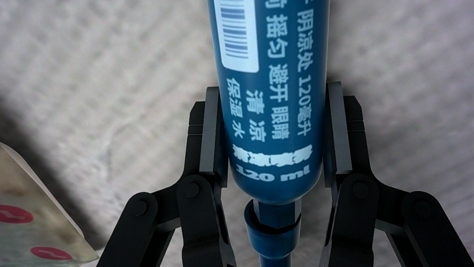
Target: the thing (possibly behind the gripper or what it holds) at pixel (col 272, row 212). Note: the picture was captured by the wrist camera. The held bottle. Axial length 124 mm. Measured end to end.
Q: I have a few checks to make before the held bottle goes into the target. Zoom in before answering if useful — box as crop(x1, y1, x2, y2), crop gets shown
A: crop(180, 37, 410, 267)
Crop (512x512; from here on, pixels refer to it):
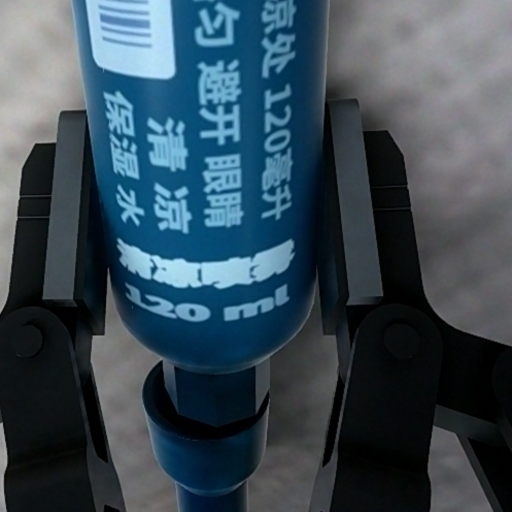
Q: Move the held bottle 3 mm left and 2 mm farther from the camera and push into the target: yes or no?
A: Yes. It's already straight, so go ahead.
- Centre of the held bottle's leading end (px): (216, 386)
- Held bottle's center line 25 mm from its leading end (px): (212, 296)
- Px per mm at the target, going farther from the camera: 3.4
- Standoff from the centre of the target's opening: 3 mm
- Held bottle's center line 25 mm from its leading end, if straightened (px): (211, 296)
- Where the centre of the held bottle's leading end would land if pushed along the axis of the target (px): (217, 396)
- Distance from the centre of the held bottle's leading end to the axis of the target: 3 mm
